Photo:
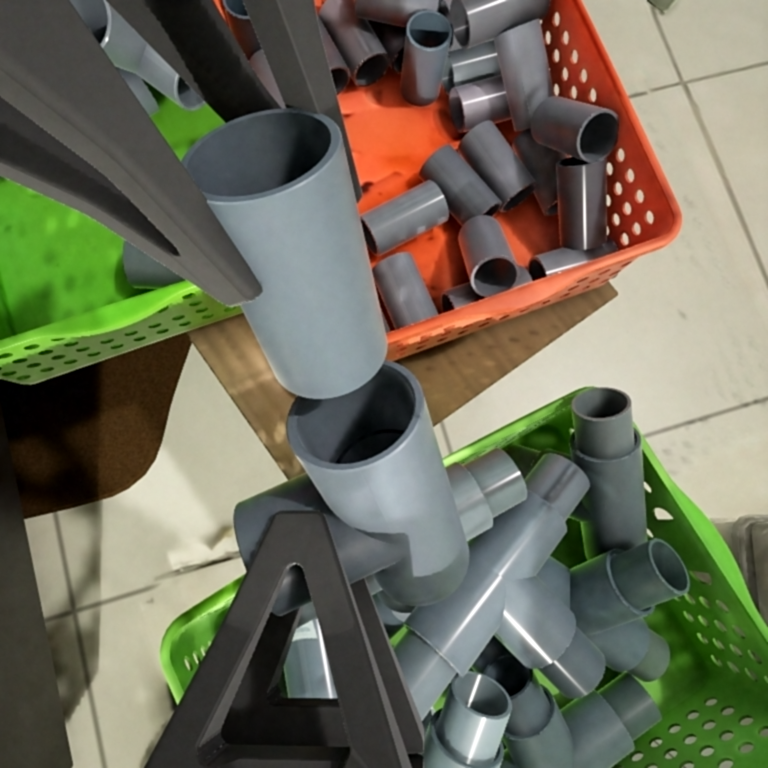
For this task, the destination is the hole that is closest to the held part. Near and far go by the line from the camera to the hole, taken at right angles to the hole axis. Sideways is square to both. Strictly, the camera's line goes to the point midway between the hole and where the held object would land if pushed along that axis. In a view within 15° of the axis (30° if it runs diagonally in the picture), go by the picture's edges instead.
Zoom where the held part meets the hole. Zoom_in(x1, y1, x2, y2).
zoom_in(120, 20, 590, 490)
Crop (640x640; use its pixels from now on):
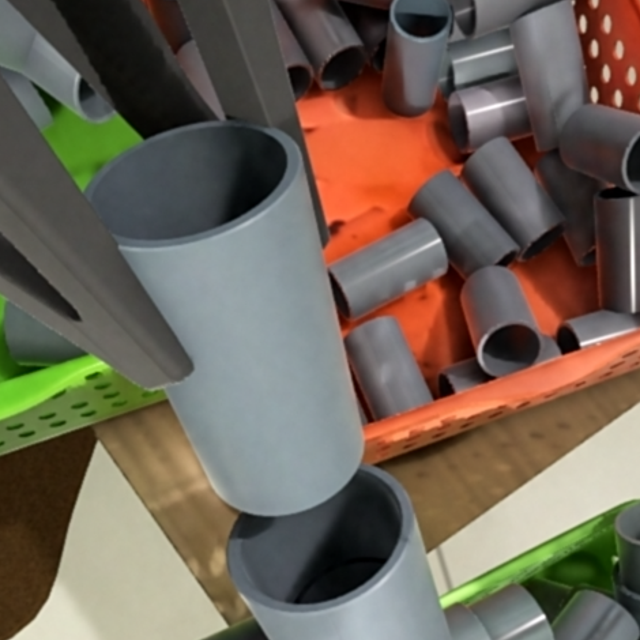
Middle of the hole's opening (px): (317, 530)
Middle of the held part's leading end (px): (285, 451)
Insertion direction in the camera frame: [0.24, 0.64, 0.73]
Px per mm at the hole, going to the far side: 3.8
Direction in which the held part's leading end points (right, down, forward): [0.15, 0.60, 0.79]
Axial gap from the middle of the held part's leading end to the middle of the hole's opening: 12.8 mm
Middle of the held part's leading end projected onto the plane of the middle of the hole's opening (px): (304, 494)
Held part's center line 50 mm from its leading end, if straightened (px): (177, 213)

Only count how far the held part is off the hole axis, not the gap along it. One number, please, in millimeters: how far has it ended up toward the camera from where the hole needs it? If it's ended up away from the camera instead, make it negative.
-10.6 mm

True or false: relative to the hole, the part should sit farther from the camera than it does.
False

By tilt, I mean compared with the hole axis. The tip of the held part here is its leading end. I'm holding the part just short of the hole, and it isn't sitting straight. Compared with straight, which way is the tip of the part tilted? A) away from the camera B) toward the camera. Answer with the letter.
A

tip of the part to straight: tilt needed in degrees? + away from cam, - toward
-6°
